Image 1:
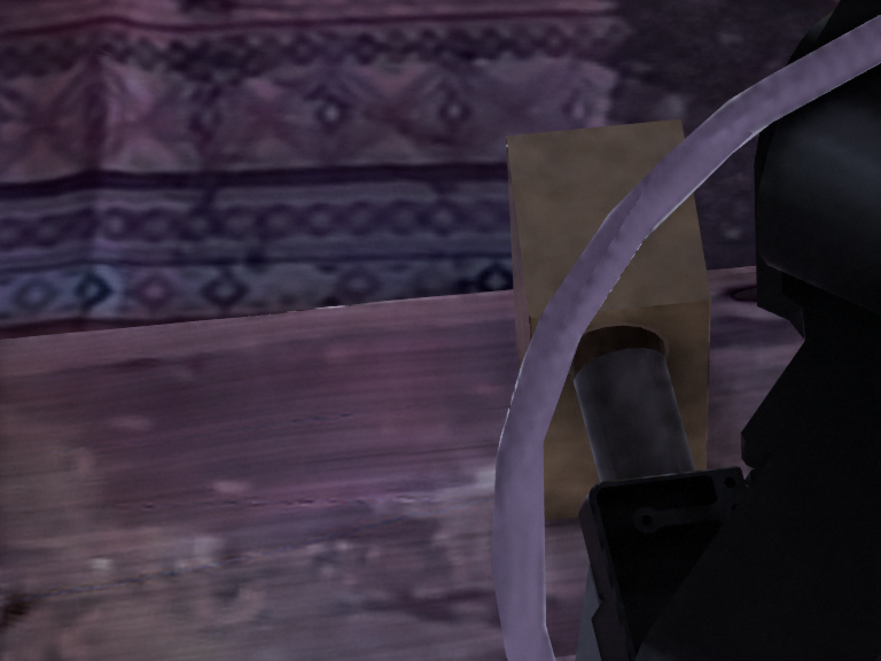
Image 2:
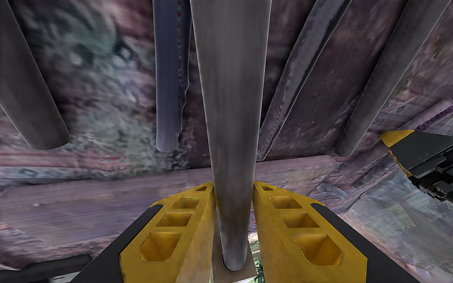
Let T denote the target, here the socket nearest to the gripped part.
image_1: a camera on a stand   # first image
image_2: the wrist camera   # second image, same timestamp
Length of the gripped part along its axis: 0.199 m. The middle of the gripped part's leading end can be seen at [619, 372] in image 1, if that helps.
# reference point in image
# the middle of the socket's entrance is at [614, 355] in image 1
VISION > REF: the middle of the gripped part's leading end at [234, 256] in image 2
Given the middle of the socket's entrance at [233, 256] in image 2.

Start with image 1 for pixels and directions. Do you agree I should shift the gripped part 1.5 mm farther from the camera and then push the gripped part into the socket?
Not yet. Tilt the gripped part's rear end 7° left and 8° closer to the camera, pivoting on its leading end. Then make that move, and push it straight in.
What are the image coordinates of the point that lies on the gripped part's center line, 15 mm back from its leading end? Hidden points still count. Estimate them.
[634, 425]
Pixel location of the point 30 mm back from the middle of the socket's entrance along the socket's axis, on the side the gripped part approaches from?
[629, 456]
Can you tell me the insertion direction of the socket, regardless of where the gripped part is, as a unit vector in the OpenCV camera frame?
[-0.09, -0.80, 0.60]
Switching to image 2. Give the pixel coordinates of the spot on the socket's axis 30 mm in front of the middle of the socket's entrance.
[238, 247]
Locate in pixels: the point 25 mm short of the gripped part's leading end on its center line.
[234, 246]
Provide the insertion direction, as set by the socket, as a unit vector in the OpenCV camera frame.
[-0.12, 0.77, 0.62]
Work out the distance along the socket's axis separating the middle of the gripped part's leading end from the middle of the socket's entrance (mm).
6.2
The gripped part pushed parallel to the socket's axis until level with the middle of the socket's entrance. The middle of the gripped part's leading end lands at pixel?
[233, 258]
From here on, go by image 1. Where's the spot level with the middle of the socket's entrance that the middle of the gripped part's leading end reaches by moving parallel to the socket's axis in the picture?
[616, 351]
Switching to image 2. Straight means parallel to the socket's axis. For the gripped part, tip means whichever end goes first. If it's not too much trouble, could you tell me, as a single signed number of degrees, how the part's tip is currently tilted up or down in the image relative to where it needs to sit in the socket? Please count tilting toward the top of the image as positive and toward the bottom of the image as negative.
-6°
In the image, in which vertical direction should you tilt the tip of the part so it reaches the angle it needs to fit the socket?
Up
